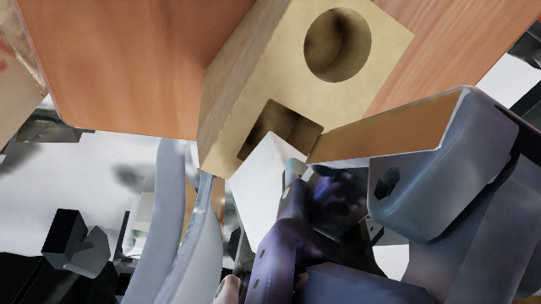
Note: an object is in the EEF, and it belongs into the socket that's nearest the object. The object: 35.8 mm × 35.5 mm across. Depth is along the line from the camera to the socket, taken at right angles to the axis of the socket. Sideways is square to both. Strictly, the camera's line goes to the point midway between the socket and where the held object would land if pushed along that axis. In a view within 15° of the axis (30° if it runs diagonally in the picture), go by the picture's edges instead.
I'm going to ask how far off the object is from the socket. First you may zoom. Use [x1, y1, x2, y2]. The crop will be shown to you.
[150, 40, 390, 280]
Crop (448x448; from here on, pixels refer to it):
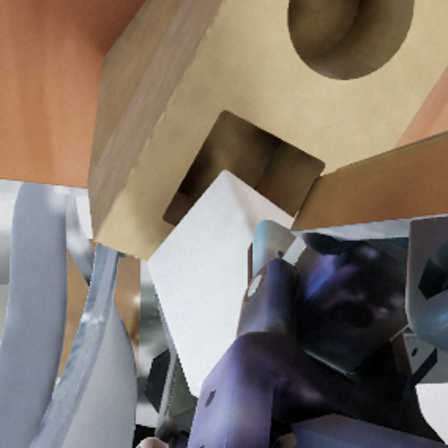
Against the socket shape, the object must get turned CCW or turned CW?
CCW
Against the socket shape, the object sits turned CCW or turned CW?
CW
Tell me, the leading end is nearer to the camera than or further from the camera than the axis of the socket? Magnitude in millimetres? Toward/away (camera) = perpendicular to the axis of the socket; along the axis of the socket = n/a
further, 8.6 mm
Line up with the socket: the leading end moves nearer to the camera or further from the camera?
nearer
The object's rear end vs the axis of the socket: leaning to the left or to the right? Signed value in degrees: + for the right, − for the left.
-3
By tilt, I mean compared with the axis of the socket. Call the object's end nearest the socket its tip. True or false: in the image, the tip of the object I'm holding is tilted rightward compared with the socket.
True
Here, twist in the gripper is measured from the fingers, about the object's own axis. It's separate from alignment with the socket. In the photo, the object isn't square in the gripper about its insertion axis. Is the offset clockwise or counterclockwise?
Clockwise
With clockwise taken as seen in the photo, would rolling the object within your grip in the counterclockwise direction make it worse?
No
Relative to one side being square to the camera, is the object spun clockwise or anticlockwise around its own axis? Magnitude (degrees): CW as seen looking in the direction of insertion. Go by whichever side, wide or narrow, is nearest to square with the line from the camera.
anticlockwise, 31°
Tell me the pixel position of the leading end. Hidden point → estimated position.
x=231, y=247
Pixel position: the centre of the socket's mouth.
x=245, y=191
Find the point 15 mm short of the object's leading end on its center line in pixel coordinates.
x=242, y=274
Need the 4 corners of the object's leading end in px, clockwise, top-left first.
x=224, y=166, x=316, y=234, x=238, y=319, x=144, y=262
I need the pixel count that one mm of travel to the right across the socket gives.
3.4
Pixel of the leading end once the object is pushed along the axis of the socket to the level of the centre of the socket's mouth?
x=224, y=234
